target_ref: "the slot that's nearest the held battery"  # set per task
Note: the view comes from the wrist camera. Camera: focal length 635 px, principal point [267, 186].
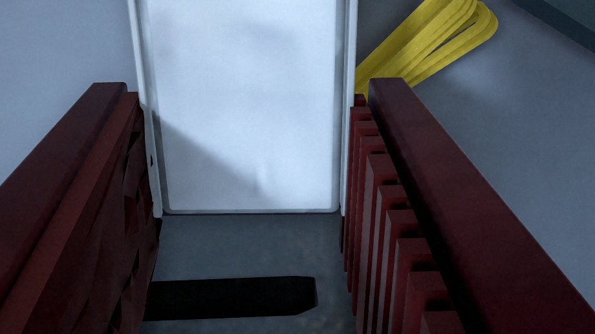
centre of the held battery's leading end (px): [251, 213]
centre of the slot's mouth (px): [211, 298]
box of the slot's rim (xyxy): [98, 274, 320, 323]
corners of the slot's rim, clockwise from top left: [111, 283], [314, 274], [320, 314], [98, 323]
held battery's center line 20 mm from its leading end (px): [244, 51]
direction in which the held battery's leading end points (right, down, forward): [0.03, 0.89, 0.46]
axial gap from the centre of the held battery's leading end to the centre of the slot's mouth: 12.2 mm
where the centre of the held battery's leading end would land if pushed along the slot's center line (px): [256, 293]

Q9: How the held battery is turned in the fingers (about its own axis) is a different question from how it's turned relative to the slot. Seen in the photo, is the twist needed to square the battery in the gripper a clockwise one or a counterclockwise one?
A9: It's a counterclockwise twist.

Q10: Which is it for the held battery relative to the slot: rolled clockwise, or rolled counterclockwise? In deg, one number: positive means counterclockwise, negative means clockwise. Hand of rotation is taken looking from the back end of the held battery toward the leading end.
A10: -2

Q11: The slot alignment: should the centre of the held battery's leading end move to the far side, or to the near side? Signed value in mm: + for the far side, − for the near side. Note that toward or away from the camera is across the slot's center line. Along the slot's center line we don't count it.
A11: 0.0

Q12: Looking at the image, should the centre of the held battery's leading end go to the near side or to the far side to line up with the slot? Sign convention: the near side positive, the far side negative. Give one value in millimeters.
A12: 0.0
